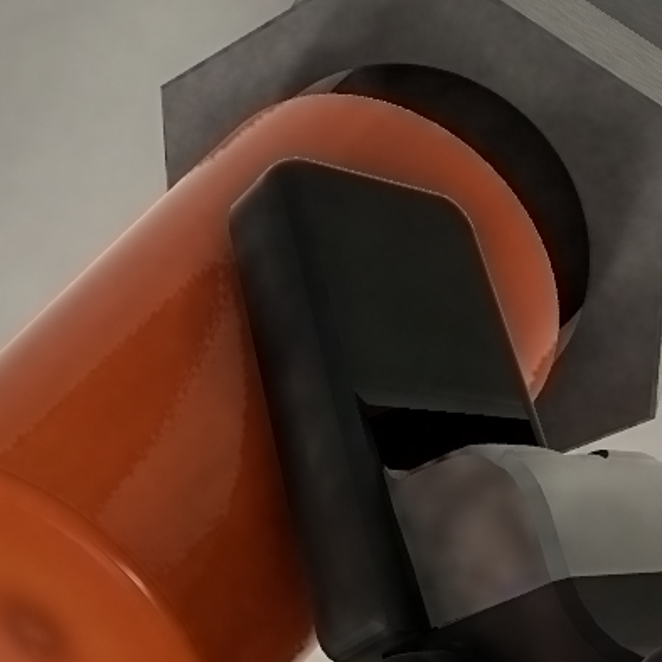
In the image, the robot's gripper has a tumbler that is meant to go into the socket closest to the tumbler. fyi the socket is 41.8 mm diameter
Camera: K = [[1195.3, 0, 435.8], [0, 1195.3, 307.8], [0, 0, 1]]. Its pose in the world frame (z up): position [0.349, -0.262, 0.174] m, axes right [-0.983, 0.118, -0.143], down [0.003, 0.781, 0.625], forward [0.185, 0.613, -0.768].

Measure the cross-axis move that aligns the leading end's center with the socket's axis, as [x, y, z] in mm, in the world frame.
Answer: [0.0, 0.1, 0.0]
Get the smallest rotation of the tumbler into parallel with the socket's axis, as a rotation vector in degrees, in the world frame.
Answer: [11, -9, -4]
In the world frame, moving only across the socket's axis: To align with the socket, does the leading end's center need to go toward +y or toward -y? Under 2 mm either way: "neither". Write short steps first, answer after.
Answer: Move to the right ≈ 0.0 mm, along [-0.99, 0.03, 0.11]
Move toward the bottom of the picture ≈ 0.1 mm, along [0.06, 0.94, 0.33]
y: 0.0 × 0.03 + 0.1 × 0.94 = 0.1 mm
=> neither
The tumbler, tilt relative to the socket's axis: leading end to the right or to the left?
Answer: right
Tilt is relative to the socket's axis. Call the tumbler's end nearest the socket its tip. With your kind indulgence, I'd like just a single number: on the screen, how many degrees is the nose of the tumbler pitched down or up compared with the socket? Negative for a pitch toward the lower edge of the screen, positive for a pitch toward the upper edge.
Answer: +11°
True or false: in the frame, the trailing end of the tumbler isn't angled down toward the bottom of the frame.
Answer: False
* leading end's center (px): (369, 283)
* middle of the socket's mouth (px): (403, 252)
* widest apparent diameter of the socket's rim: 374 px
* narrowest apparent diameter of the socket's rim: 341 px
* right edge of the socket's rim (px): (589, 266)
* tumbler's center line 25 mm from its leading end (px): (240, 417)
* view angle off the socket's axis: 24°
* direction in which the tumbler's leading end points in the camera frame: [0.41, -0.48, 0.78]
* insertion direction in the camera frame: [0.26, -0.32, 0.91]
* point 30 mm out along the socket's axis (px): (306, 345)
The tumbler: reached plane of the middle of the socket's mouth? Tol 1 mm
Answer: no
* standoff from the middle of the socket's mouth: 12.1 mm
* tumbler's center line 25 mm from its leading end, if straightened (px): (276, 374)
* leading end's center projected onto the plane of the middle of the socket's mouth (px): (403, 251)
